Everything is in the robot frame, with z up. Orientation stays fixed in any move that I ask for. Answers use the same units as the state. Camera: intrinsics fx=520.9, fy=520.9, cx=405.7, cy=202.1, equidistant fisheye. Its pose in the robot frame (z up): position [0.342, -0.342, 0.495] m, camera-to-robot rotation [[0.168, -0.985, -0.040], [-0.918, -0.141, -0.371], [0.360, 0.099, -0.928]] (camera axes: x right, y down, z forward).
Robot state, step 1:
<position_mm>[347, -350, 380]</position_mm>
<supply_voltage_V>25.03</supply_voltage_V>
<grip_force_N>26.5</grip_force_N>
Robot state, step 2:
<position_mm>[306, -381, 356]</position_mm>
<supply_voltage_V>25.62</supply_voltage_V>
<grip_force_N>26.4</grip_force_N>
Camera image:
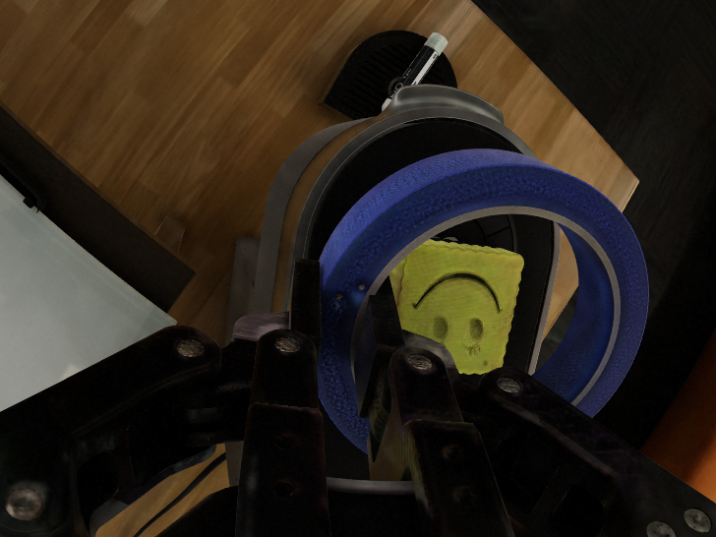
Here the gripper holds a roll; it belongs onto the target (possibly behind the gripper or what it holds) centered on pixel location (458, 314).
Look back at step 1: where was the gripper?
[347, -350, 380]

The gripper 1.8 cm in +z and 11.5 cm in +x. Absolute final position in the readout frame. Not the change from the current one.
[421, -381, 374]

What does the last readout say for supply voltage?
25.62 V
